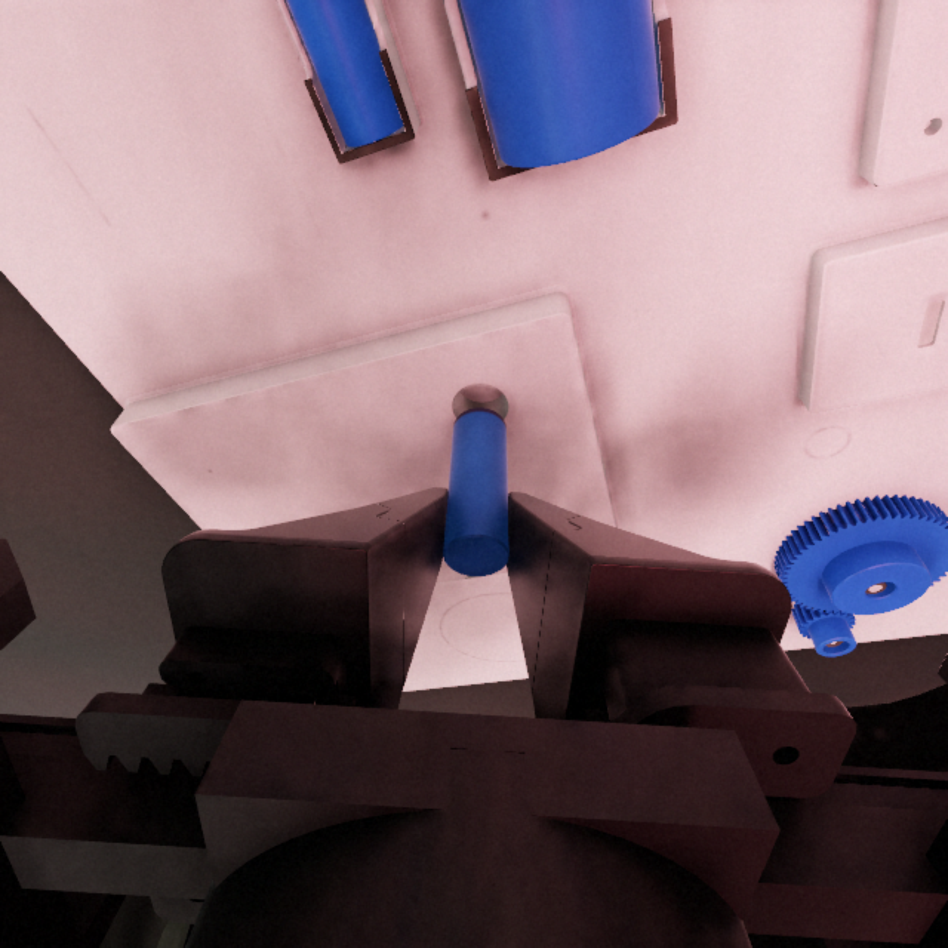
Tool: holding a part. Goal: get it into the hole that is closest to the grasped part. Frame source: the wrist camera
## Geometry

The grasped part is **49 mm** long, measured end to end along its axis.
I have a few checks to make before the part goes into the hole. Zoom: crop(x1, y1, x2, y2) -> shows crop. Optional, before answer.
crop(290, 320, 600, 630)
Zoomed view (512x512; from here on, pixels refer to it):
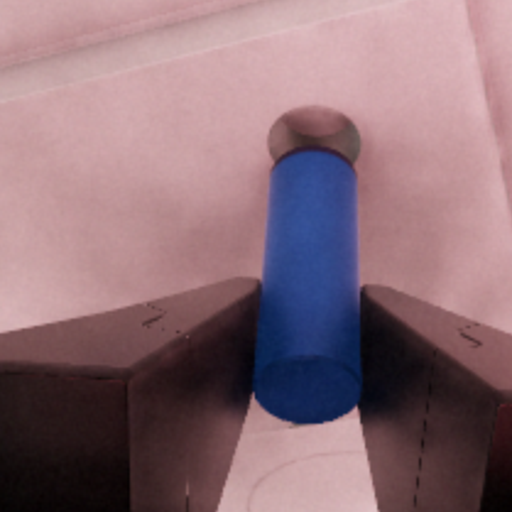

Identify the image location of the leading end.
(313, 178)

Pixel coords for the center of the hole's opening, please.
(314, 144)

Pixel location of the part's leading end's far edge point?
(311, 212)

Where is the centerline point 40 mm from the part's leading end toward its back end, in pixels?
(309, 345)

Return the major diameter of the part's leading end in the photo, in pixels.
88 px

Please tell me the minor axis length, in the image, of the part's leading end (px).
68 px

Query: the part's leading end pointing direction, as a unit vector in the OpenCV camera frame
[0.02, -0.69, 0.73]

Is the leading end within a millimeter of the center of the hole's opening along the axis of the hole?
No

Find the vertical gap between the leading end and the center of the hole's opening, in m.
0.0039 m

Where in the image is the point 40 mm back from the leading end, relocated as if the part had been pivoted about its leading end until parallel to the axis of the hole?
(304, 346)

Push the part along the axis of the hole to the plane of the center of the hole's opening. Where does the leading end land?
(314, 165)

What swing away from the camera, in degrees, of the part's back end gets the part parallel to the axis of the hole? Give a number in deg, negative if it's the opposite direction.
0

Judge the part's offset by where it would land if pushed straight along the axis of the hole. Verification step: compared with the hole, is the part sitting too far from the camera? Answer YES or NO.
YES

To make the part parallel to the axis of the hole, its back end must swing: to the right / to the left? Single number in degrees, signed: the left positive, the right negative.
1
